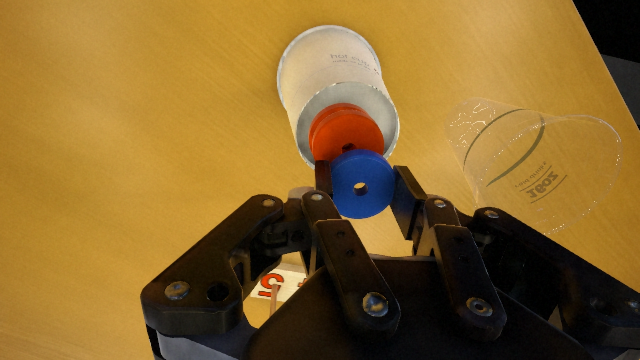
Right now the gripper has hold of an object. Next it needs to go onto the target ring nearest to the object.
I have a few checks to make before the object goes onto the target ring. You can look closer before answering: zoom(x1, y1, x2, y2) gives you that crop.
zoom(230, 60, 430, 260)
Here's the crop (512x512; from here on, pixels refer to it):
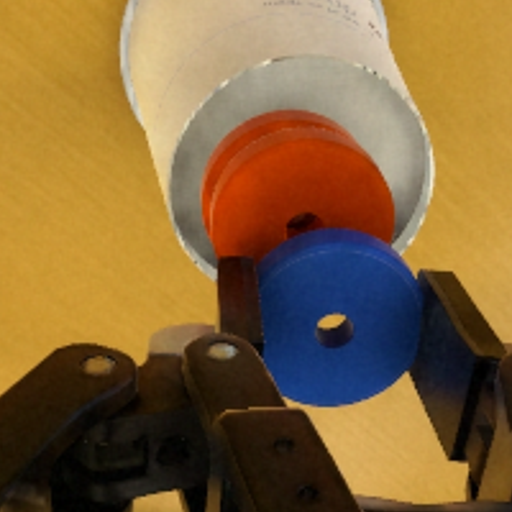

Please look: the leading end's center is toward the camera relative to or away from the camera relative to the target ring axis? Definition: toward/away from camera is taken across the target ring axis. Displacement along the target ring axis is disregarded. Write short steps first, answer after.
Leading end at [327, 309], target ring at [304, 231]
Gap along the axis ≈ 3.1 mm
Pushed straight on, it lands at [325, 301]
Its miss has a component of 73.2 px away from the camera
Scale that way ≈ 4.18 px/mm
Offset = 73.2 / 4.18 = 17.5 mm
Final answer: away

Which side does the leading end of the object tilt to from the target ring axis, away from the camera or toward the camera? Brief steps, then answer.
If it were straight, the object would be seen about 33° from end-on
It's seen about 28° from end-on
Its rear end leans 33 - 28 = 5° toward the camera, so its leading end points away from the camera
Final answer: away

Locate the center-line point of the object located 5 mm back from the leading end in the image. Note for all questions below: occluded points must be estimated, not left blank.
[331, 320]

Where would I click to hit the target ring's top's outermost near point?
[277, 148]

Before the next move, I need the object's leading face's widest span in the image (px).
180

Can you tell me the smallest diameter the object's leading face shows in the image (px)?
157

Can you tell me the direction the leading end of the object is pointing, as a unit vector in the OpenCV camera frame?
[-0.03, -0.45, 0.89]

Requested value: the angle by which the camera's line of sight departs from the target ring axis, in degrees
28
